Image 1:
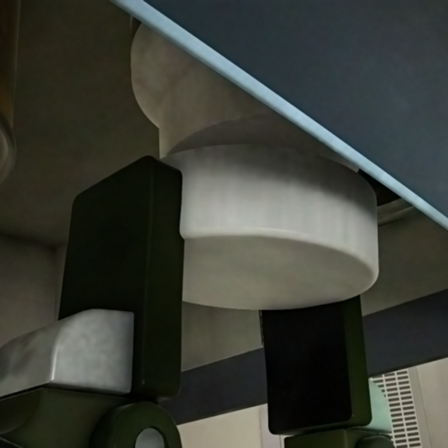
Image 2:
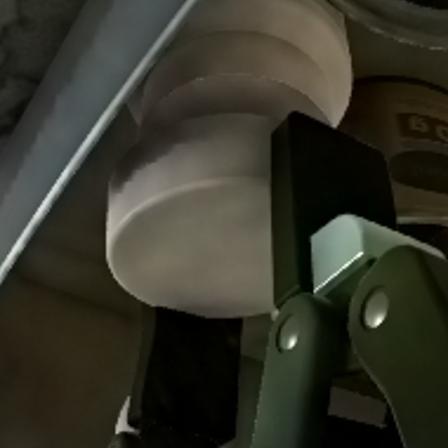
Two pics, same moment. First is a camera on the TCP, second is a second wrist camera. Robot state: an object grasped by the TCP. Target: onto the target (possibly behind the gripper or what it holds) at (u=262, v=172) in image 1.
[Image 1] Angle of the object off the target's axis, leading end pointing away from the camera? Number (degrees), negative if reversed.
-2.4
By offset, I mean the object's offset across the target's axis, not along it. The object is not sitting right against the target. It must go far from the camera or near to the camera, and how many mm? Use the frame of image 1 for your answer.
Far from the camera, by 2.8 mm.
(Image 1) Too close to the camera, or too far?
Too close.
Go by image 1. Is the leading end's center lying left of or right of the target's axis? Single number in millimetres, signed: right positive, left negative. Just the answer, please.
-2.0
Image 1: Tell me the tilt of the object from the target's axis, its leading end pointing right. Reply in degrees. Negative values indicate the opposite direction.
7.5
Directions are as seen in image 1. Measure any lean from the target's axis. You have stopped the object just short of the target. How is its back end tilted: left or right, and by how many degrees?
Left, 7.5°
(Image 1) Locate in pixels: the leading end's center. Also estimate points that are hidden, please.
(255, 203)
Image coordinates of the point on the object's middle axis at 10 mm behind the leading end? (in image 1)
(252, 251)
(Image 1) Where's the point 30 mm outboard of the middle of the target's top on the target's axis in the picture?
(276, 313)
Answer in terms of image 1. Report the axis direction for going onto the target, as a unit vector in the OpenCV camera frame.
[-0.11, -0.90, 0.41]
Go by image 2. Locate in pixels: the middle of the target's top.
(236, 154)
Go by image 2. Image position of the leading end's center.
(226, 193)
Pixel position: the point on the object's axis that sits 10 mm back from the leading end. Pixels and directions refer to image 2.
(230, 235)
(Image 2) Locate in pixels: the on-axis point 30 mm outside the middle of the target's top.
(234, 271)
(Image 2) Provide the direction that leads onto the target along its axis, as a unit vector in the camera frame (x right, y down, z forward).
[0.06, -0.77, 0.64]
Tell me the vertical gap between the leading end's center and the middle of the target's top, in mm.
8.2
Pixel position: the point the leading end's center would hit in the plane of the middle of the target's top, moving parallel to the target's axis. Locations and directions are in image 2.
(227, 164)
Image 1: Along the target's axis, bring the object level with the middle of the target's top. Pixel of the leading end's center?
(251, 166)
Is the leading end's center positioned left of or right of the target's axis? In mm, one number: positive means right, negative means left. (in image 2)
-1.8
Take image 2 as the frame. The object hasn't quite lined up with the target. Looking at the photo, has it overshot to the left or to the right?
It has overshot to the left.
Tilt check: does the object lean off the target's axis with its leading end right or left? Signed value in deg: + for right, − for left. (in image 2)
-5.0
